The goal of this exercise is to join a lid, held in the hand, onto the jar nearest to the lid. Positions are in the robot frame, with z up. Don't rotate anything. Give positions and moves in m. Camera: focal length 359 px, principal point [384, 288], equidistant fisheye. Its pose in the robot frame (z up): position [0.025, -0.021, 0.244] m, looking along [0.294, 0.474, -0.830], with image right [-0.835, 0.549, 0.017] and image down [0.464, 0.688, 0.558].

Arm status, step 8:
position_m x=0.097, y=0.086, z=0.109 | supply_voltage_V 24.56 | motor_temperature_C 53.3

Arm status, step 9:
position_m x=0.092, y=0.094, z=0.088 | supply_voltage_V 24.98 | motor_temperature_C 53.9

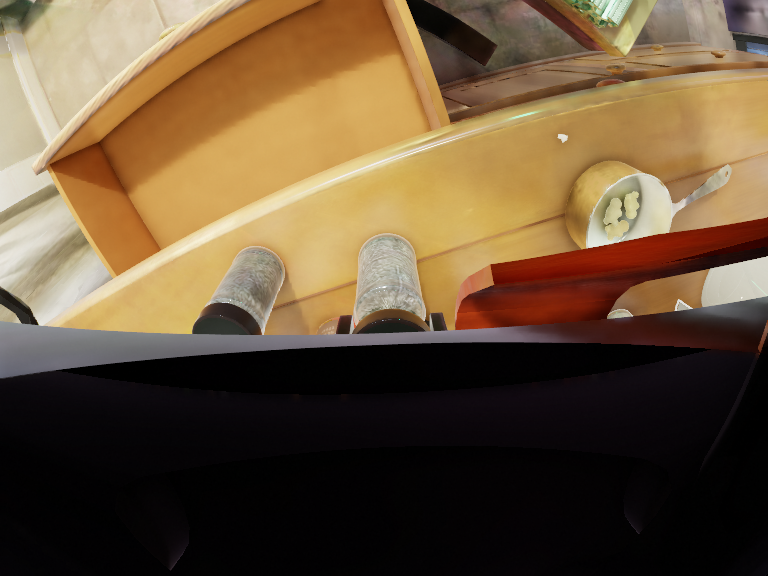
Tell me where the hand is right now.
x=0.092, y=0.094, z=0.088
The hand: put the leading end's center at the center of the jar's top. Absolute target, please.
x=0.095, y=0.098, z=0.057
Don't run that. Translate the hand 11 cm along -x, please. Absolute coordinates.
x=-0.018, y=0.094, z=0.088
